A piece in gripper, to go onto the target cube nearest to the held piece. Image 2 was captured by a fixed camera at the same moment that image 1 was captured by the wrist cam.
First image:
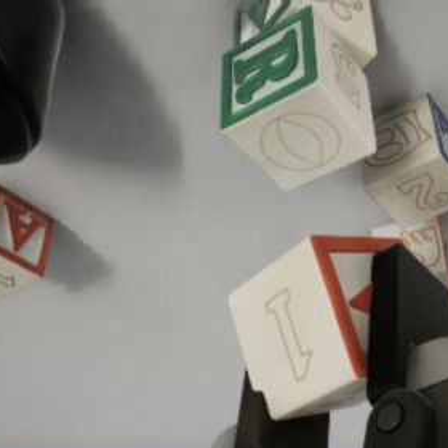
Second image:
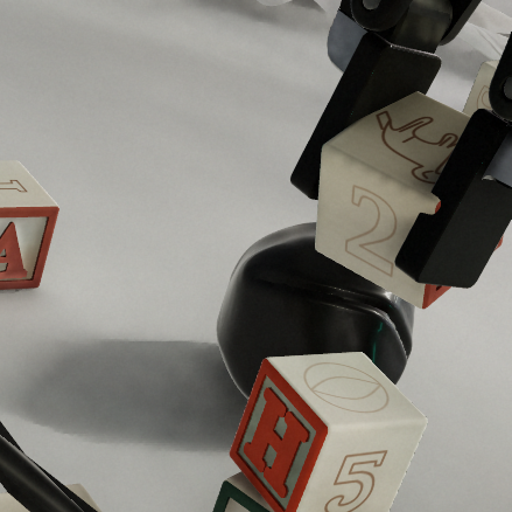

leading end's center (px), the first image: [314, 265]
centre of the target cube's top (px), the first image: [300, 142]
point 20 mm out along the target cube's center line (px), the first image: [303, 202]
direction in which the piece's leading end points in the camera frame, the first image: [-0.30, -0.90, 0.32]
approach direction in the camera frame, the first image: [-0.05, -0.81, 0.58]
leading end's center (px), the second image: [407, 248]
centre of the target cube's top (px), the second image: [346, 387]
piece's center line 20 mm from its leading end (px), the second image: [415, 179]
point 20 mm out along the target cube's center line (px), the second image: [373, 316]
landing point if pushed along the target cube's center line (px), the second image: [351, 391]
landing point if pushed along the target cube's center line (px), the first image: [306, 139]

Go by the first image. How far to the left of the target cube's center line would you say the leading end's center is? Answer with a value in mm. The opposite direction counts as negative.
-1.6

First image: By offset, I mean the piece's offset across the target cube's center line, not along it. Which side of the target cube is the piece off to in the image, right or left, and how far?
Right, 1.6 mm

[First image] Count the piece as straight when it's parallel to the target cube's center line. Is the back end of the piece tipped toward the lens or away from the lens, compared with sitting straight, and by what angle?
Away from the lens, 16°

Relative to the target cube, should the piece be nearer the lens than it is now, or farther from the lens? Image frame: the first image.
Farther

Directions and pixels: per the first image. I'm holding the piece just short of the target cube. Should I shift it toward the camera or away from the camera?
I should shift it away from the camera.

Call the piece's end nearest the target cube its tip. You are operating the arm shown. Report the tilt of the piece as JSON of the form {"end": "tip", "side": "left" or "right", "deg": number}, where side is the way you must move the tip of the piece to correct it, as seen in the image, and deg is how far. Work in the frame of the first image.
{"end": "tip", "side": "right", "deg": 14}

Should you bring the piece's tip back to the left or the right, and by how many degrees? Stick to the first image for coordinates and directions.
The right, 14°

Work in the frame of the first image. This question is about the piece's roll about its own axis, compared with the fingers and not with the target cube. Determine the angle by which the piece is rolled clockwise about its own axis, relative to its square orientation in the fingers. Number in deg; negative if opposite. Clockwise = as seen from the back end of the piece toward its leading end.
-11

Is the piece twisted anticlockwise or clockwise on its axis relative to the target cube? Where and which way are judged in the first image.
anticlockwise

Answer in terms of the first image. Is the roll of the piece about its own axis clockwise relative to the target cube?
no
